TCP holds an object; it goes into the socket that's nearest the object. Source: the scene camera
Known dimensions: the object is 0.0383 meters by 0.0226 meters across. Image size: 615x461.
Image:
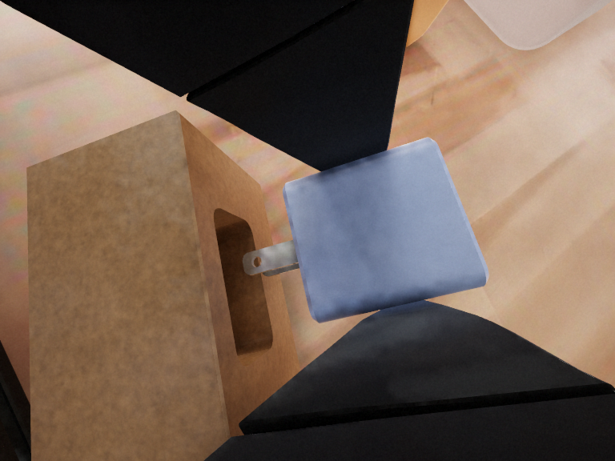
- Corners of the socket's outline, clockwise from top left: (210, 203), (250, 222), (275, 345), (239, 372)
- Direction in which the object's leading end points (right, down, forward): [-0.95, 0.27, 0.16]
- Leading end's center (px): (253, 267)

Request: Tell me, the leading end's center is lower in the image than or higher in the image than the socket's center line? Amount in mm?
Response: Higher, 3 mm

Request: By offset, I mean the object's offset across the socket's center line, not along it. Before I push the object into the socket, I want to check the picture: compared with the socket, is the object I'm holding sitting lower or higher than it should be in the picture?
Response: higher

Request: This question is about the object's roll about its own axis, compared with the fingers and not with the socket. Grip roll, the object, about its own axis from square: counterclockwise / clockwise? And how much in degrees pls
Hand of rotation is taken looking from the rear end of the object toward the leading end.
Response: Clockwise, 1 degree

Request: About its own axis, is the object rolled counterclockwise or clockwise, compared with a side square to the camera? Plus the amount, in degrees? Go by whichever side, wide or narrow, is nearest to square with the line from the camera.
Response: Clockwise, 10 degrees
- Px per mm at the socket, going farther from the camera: 1.5
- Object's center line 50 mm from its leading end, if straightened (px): (423, 221)

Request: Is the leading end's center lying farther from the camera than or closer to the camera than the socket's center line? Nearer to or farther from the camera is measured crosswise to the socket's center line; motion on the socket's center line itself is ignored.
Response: Farther

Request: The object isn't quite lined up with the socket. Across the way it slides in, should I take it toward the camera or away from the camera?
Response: toward
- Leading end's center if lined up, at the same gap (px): (250, 280)

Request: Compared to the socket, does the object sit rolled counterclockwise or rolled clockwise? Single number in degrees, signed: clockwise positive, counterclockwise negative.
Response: 2

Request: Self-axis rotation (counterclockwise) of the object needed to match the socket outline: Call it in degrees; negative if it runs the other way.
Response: 2
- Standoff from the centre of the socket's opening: 1 mm
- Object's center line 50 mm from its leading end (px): (424, 220)
